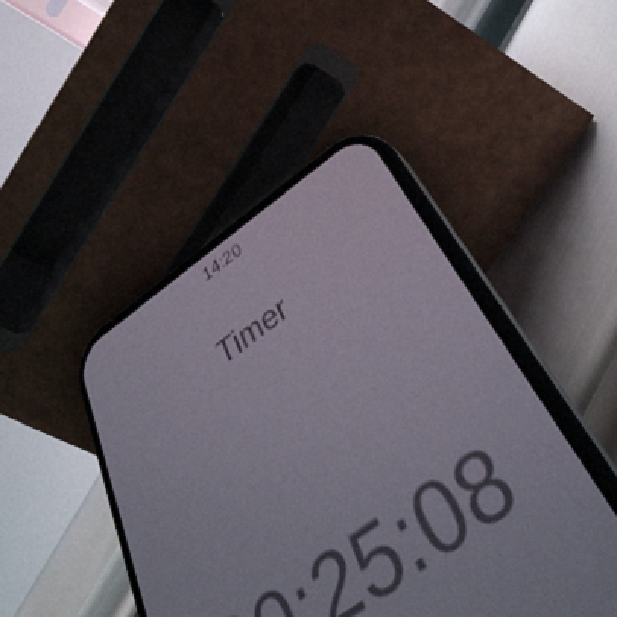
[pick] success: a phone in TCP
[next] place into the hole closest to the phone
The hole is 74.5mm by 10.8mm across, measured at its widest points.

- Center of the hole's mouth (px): [223, 233]
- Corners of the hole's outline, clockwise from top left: [303, 58], [349, 87], [149, 396], [101, 373]
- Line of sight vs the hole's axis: 21°
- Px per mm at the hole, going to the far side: 4.8
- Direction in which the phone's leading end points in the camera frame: [-0.41, -0.67, 0.61]
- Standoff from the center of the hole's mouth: 7.8 mm
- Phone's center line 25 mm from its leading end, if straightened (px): [234, 301]
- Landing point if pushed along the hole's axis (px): [223, 229]
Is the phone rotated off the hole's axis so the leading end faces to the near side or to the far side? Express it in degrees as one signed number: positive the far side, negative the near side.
-33
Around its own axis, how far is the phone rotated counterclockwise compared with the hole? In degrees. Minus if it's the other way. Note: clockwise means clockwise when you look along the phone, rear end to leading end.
-14
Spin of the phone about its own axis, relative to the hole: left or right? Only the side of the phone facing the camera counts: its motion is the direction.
Right
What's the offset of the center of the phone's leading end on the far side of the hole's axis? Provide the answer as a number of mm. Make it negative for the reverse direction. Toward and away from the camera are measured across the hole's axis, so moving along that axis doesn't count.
-0.8
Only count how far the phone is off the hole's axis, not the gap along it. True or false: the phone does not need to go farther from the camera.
False
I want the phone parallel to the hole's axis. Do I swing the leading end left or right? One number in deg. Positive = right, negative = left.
12
